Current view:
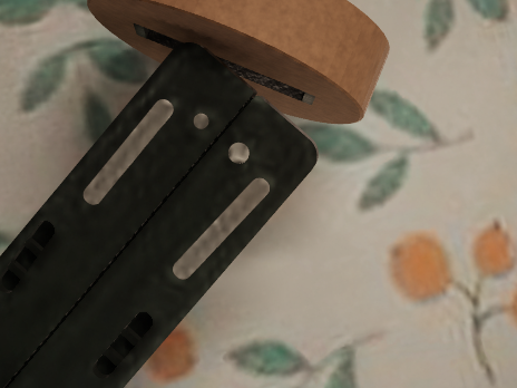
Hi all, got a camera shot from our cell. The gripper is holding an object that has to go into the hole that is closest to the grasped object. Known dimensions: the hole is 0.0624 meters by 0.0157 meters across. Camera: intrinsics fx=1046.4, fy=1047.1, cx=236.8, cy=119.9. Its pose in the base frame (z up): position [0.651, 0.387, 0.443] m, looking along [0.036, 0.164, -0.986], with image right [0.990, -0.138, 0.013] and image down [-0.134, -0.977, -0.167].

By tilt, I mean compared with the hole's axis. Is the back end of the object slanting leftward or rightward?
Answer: It slants leftward.
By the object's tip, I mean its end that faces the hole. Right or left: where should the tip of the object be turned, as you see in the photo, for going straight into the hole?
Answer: left
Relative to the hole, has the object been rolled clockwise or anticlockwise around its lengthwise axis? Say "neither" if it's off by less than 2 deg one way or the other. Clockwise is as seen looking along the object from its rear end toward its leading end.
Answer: neither
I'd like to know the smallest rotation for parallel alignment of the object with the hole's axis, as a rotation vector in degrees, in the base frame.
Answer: [-12, 7, 19]
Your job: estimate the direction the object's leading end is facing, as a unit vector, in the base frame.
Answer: [0.74, 0.64, 0.23]
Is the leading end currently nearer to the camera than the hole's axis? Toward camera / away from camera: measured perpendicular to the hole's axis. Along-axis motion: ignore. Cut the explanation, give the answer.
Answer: yes
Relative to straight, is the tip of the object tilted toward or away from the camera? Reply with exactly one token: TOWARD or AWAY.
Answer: TOWARD
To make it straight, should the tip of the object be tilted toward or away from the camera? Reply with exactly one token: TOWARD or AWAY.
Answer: AWAY
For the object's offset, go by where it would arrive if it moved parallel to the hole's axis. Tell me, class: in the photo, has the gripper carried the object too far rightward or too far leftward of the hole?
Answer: It has carried it too far rightward.
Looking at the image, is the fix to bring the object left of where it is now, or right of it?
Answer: The fix is to bring it left.
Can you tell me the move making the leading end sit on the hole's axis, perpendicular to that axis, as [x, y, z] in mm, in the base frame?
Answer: [-14.4, 8.4, -27.8]
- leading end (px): [257, 93]
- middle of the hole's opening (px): [223, 64]
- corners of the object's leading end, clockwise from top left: [192, 38], [198, 41], [321, 145], [319, 147]
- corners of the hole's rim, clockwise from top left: [143, 27], [305, 92], [301, 100], [146, 37]
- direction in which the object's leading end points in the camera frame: [0.64, -0.76, -0.09]
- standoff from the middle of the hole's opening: 11 mm
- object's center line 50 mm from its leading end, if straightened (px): [200, 231]
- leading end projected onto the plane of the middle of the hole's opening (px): [269, 64]
